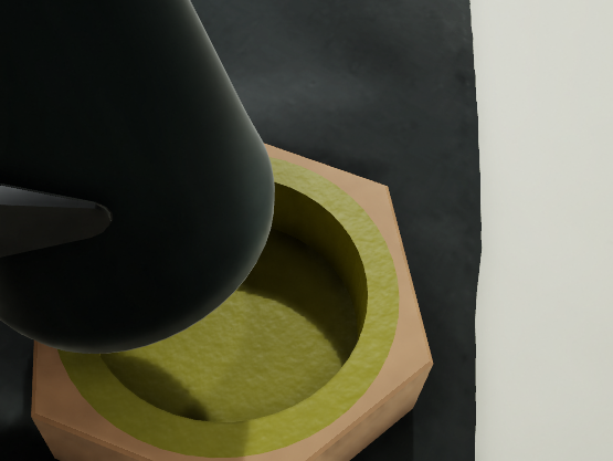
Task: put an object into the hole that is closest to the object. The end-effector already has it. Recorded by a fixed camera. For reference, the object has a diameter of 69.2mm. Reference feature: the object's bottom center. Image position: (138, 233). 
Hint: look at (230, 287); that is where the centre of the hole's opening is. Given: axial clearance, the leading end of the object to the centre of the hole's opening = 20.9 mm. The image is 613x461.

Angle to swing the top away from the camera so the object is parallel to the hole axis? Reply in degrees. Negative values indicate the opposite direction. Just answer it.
-8.2

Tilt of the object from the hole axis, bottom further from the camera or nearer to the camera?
Nearer

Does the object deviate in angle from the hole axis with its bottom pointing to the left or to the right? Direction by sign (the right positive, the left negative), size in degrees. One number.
14.0

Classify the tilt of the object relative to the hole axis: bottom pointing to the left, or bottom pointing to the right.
Right

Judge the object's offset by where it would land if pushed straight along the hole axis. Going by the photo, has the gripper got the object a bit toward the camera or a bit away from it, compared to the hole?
A bit away from the camera, 6 mm.

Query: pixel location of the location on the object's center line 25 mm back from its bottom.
(95, 161)

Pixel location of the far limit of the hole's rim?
(214, 176)

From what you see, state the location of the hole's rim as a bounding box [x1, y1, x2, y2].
[86, 176, 368, 422]

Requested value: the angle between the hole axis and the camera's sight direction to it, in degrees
29.2°

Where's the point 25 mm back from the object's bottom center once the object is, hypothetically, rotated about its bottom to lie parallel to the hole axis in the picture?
(125, 168)

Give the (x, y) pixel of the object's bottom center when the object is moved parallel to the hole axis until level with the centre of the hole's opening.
(146, 278)

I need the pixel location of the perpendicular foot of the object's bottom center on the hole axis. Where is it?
(229, 243)

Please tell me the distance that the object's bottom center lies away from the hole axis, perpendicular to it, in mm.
21 mm

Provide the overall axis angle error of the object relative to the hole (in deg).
16.2°
